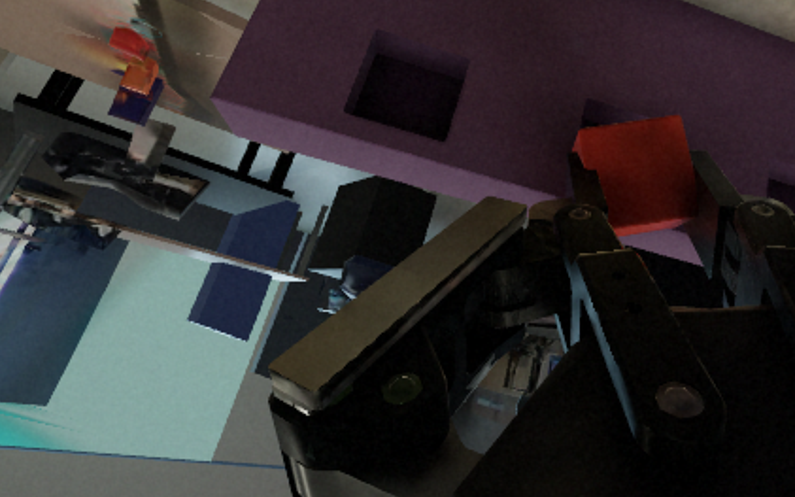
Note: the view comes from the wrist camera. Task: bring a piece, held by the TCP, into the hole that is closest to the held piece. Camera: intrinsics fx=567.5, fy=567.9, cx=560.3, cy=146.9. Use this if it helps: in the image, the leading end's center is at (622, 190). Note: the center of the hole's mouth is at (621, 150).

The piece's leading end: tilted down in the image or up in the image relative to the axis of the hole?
up
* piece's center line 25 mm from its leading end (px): (637, 173)
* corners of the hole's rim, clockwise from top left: (586, 97), (668, 124), (657, 205), (569, 179)
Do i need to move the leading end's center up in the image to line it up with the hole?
yes
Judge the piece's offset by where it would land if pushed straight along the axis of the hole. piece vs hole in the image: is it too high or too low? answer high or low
low
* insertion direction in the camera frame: [-0.28, 0.33, 0.90]
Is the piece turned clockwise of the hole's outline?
No.
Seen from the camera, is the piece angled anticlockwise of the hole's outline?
Yes
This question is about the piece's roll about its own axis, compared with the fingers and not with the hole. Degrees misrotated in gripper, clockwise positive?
-8°
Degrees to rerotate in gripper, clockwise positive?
+8°
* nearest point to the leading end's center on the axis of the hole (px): (628, 144)
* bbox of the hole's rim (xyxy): [569, 97, 668, 205]
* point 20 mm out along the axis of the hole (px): (645, 129)
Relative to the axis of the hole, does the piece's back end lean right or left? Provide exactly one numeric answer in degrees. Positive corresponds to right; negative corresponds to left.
-13
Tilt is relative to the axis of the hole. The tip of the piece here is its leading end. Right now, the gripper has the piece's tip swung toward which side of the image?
Right
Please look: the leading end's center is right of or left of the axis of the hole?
left
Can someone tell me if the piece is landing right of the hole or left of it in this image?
It's landing left of it.
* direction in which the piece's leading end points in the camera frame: [-0.06, 0.26, 0.96]
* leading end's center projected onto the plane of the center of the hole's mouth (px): (615, 195)
